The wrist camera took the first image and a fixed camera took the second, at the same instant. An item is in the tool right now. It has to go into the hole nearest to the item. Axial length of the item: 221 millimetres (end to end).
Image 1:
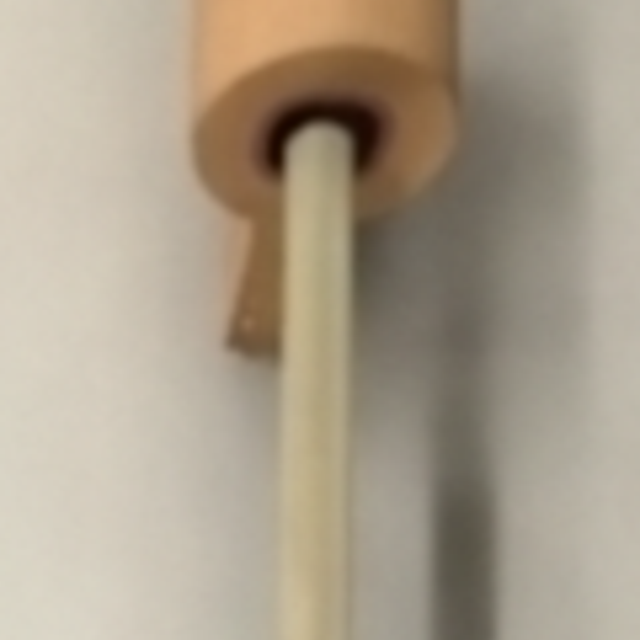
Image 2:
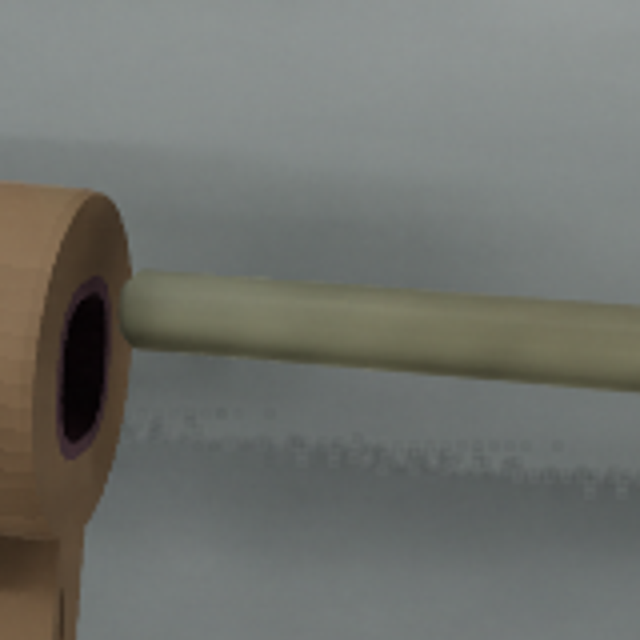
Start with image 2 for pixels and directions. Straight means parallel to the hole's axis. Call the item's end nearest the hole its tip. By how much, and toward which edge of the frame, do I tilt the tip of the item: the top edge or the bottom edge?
1.7° toward the top edge

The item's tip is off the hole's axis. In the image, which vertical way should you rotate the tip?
Up

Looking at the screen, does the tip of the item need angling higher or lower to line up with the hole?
Higher

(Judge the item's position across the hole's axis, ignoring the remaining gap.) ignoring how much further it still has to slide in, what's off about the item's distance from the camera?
it's too close

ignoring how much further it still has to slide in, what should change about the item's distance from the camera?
make it farther

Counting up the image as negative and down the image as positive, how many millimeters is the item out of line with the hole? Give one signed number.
-3 mm

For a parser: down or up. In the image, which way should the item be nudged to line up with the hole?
down

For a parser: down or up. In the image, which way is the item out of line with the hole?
up
